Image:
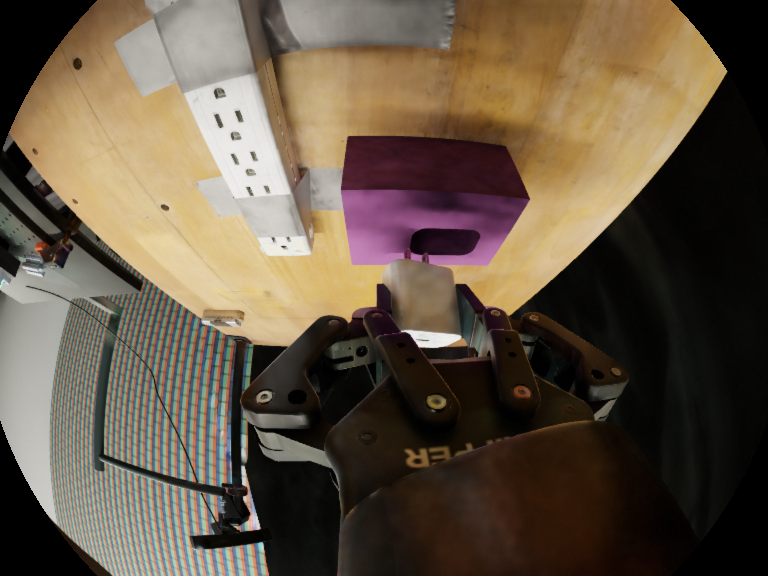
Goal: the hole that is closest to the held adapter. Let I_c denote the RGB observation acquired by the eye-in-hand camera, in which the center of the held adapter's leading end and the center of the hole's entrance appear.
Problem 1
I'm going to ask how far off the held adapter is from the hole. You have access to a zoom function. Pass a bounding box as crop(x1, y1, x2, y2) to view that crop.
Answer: crop(300, 160, 550, 410)
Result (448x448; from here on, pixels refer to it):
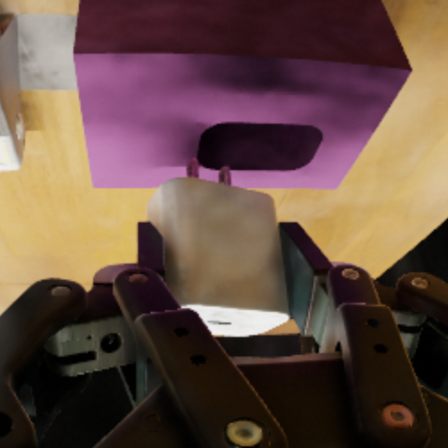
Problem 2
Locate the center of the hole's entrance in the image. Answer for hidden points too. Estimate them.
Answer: (259, 148)
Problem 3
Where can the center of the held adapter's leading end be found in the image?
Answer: (207, 164)
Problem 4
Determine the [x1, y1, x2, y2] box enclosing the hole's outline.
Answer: [197, 122, 323, 171]
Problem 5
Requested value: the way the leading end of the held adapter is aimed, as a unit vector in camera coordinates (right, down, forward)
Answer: [-0.01, -0.89, 0.45]
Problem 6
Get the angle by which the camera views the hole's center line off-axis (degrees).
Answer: 57°
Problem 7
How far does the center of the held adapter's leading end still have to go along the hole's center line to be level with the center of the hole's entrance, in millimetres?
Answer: 8 mm
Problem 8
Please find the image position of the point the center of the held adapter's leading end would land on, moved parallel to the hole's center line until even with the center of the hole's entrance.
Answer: (206, 145)
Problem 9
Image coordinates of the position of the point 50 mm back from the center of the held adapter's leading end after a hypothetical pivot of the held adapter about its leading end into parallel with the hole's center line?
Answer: (218, 300)
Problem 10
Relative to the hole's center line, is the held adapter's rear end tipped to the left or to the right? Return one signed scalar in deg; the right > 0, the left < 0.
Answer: 0
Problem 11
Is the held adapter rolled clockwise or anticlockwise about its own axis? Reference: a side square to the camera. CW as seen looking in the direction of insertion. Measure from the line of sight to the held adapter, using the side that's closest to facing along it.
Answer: Clockwise
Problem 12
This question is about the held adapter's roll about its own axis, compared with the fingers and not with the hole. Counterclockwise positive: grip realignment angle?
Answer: +19°
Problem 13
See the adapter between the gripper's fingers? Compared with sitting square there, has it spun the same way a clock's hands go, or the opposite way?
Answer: It has spun the same way as a clock's hands, by 19°.
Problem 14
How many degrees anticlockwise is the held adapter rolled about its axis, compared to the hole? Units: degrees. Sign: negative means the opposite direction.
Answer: -20
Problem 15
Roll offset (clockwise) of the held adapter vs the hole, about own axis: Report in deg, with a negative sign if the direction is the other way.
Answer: 20
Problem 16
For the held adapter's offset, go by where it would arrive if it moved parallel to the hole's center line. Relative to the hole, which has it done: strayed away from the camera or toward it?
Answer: toward
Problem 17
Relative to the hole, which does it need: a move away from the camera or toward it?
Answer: away
